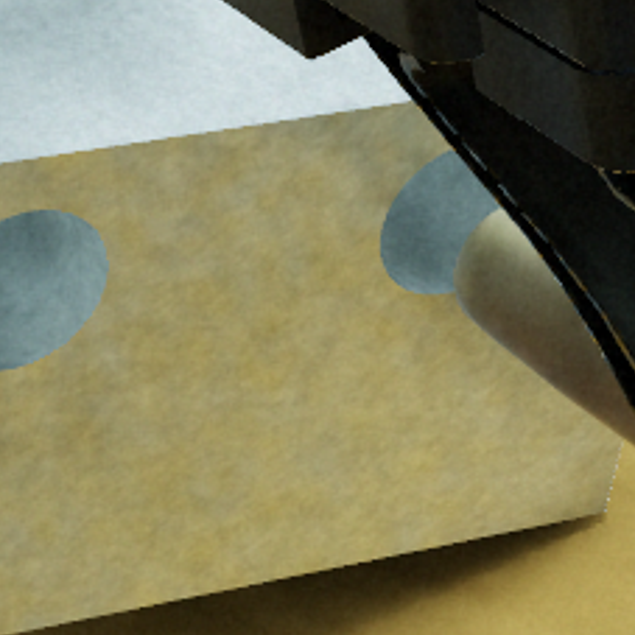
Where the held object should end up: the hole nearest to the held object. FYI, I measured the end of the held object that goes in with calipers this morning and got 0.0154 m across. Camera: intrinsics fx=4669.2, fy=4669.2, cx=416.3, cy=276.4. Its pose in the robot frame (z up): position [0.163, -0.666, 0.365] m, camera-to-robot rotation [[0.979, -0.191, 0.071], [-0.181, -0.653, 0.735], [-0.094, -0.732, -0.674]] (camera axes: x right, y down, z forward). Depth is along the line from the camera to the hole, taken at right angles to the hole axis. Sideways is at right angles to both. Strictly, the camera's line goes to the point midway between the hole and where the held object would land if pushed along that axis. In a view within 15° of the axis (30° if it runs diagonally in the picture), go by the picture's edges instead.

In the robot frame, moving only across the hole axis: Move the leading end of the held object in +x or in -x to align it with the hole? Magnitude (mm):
2 mm -x
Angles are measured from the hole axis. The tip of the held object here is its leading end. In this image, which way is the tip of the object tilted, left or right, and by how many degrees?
Left, 10 degrees
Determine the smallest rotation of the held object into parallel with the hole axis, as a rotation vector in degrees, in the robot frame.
[10, 3, -6]
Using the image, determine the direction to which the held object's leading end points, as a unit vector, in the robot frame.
[-0.41, 0.90, -0.18]
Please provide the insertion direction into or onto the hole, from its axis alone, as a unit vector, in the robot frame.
[-0.31, 0.95, 0.00]
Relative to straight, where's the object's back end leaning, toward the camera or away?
It's leaning toward the camera.
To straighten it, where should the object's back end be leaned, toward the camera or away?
It should be leaned away from the camera.
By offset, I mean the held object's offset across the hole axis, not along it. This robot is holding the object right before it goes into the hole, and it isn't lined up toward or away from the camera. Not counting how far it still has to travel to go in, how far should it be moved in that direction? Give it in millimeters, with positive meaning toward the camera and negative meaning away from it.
+4 mm
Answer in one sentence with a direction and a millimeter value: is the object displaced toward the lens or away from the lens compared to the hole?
It is displaced 4 mm away from the lens.
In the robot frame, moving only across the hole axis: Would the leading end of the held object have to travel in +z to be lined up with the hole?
yes
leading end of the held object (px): (498, 257)
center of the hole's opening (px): (461, 217)
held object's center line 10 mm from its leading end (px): (554, 295)
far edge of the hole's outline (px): (502, 264)
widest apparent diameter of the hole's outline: 185 px
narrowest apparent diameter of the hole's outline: 125 px
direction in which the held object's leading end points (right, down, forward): [-0.54, -0.38, 0.75]
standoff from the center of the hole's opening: 4 mm
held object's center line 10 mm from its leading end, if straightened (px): (547, 313)
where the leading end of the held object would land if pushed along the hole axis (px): (480, 236)
